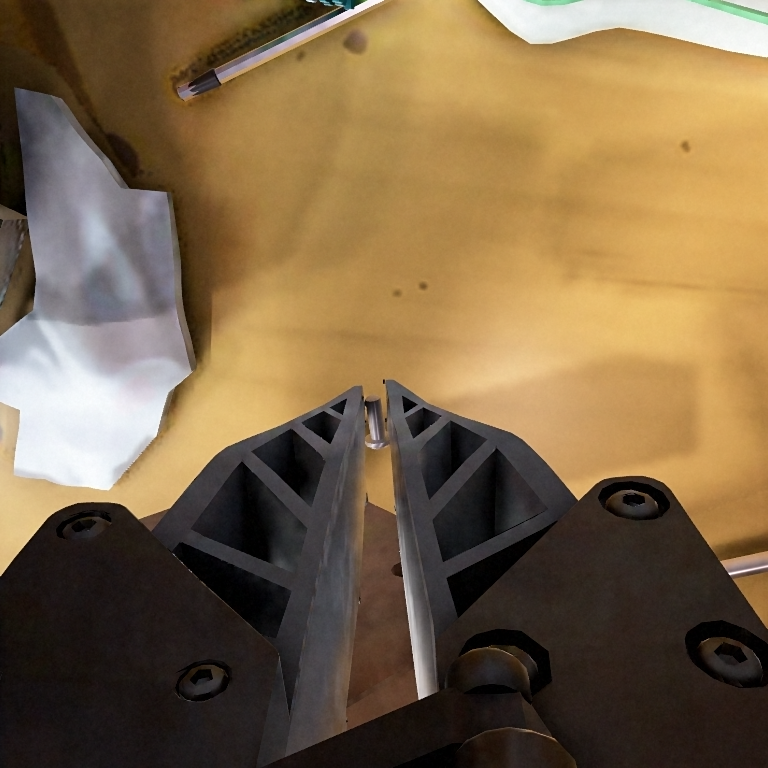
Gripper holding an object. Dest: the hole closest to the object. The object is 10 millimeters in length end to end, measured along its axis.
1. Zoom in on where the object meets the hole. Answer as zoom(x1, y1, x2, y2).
zoom(260, 340, 570, 650)
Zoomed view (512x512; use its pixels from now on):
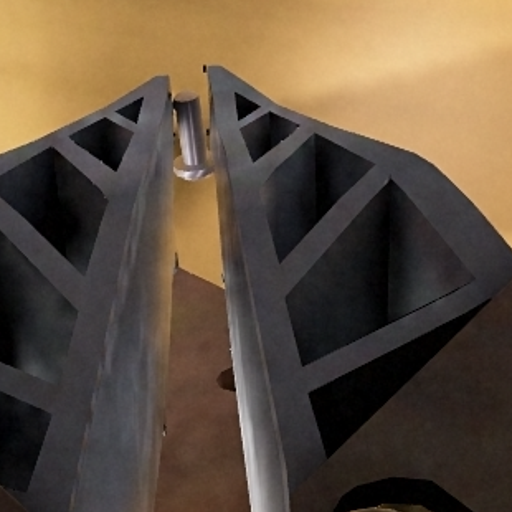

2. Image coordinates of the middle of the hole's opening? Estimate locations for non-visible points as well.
x=242, y=377

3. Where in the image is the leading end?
x=198, y=175

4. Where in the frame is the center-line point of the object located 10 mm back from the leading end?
x=185, y=91

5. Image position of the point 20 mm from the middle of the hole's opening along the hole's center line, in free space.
x=221, y=222

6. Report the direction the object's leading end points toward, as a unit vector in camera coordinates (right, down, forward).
[0.14, 0.93, 0.35]

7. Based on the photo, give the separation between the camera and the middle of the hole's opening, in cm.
14.2 cm

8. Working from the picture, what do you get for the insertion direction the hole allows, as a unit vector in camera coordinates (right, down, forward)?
[0.13, 0.96, 0.25]

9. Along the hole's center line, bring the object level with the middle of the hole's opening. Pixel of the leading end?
x=229, y=397

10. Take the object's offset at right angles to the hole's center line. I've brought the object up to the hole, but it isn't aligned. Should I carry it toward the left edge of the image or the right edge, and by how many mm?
The right edge, 1.8 mm

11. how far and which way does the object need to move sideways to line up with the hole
1.8 mm right

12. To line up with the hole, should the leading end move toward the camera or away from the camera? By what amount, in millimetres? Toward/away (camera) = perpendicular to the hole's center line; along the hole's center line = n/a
4.1 mm away

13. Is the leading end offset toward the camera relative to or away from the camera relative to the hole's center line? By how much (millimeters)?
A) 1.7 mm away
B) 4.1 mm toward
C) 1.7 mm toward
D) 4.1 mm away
B

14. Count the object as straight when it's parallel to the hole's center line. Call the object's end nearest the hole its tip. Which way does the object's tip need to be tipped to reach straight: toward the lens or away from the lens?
Toward the lens, by 6.1°.

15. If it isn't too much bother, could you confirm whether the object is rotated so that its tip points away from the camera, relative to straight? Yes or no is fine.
Yes
